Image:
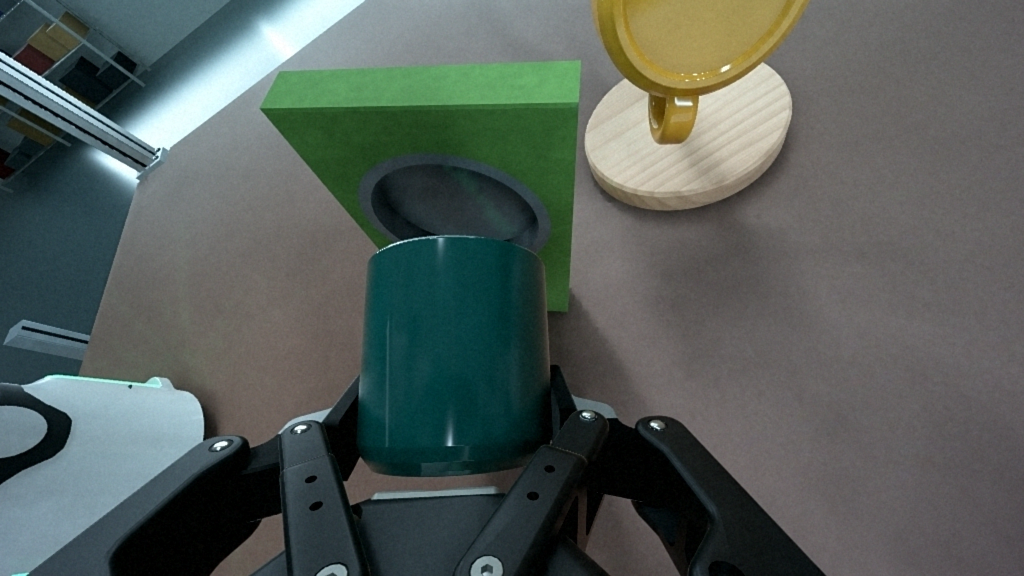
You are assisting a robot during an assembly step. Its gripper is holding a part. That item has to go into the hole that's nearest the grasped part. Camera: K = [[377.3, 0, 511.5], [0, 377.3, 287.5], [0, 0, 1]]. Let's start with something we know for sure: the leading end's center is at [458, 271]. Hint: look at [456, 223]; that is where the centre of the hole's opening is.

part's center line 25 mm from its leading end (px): [458, 329]
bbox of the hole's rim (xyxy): [371, 164, 538, 262]
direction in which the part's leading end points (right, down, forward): [-0.04, -0.96, 0.29]
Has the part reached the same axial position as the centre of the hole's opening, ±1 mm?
no
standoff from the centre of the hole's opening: 26.7 mm
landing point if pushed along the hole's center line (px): [468, 218]
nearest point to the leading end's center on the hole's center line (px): [445, 274]
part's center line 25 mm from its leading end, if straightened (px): [447, 327]
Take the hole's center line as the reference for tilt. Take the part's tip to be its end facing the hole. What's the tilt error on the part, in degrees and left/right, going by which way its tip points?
10° left
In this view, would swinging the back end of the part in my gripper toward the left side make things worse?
No
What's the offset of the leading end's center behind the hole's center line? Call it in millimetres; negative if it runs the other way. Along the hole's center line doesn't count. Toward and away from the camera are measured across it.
-6.1
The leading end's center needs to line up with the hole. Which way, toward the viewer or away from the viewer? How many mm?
6.1 mm away
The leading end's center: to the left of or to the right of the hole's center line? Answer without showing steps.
right
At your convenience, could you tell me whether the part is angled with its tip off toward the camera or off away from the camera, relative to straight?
Toward
